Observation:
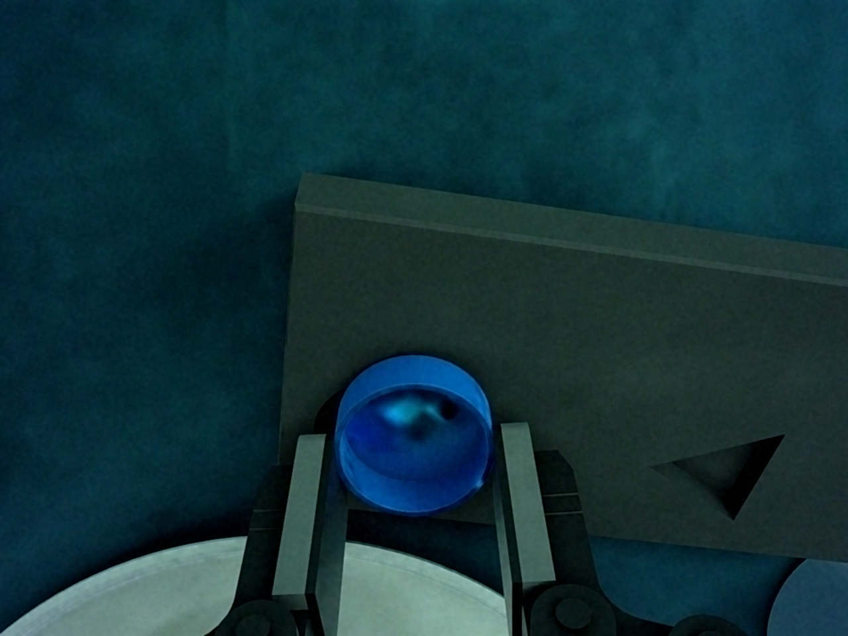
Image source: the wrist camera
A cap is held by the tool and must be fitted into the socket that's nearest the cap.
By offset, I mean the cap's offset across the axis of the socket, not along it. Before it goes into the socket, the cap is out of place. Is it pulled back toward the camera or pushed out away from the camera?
Pulled back
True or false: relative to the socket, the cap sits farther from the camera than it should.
False
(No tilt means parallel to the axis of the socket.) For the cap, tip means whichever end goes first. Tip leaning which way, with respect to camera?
Away from the camera.
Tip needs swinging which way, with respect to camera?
Toward the camera.
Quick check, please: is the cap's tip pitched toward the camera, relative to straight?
No
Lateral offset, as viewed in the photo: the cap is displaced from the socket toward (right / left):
Right
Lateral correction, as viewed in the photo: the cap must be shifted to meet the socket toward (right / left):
Left
